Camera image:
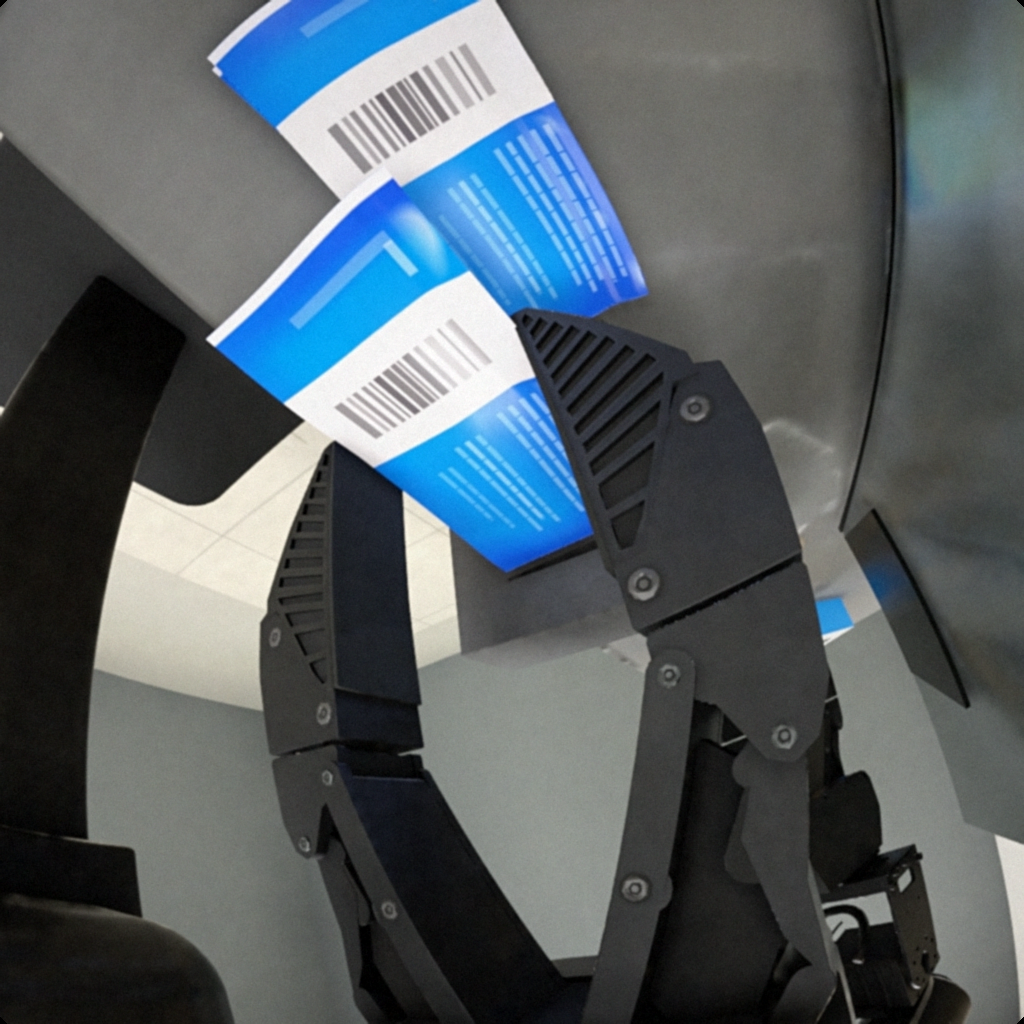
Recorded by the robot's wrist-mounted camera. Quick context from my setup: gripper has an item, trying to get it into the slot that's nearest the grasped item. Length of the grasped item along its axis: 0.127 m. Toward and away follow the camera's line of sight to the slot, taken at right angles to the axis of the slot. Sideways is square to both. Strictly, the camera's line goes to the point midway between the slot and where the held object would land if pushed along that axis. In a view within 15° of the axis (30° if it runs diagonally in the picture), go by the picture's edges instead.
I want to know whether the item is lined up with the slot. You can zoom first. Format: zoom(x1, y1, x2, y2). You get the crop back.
zoom(220, 210, 770, 760)
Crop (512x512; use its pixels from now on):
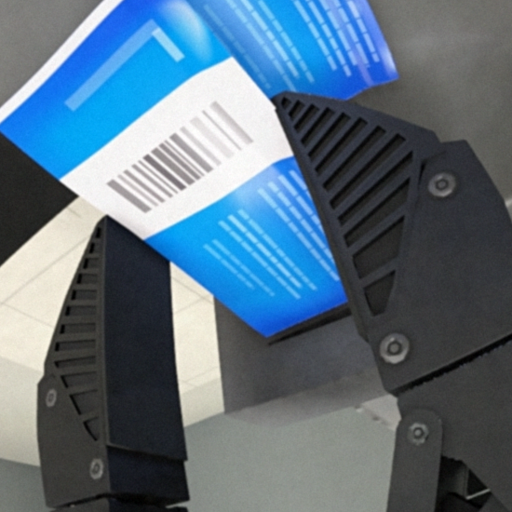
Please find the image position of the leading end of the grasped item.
(330, 309)
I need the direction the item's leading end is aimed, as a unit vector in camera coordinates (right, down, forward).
[0.54, 0.48, 0.69]
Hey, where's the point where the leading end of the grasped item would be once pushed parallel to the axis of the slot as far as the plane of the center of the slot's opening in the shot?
(334, 313)
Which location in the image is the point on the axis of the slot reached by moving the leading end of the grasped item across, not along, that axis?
(328, 313)
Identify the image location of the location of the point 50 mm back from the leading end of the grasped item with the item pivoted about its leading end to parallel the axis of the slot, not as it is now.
(262, 246)
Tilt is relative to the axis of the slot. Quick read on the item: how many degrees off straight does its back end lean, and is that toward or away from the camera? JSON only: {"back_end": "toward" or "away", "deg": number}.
{"back_end": "away", "deg": 7}
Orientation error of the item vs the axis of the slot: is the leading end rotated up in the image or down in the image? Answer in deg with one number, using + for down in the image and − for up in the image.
+1
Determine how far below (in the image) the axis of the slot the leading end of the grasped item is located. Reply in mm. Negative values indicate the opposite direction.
-1.6
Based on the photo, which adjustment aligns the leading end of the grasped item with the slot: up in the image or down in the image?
down
